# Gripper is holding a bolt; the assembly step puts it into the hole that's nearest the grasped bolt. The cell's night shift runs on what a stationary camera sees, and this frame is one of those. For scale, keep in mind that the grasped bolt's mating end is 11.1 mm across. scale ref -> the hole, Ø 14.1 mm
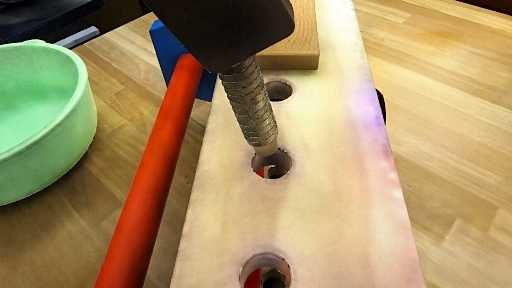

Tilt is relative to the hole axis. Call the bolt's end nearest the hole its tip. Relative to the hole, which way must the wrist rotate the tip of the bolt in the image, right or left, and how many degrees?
Left, 11.6 degrees

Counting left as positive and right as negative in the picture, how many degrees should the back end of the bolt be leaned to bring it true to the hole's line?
-11.6°

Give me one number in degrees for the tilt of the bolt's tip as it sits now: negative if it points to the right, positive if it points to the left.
-11.6°

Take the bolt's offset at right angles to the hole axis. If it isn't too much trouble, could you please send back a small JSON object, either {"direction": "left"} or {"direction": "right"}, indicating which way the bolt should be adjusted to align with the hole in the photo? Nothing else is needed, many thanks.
{"direction": "right"}

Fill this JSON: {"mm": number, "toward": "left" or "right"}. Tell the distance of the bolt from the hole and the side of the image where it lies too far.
{"mm": 1.5, "toward": "left"}

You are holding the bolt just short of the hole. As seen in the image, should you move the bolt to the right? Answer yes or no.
Yes
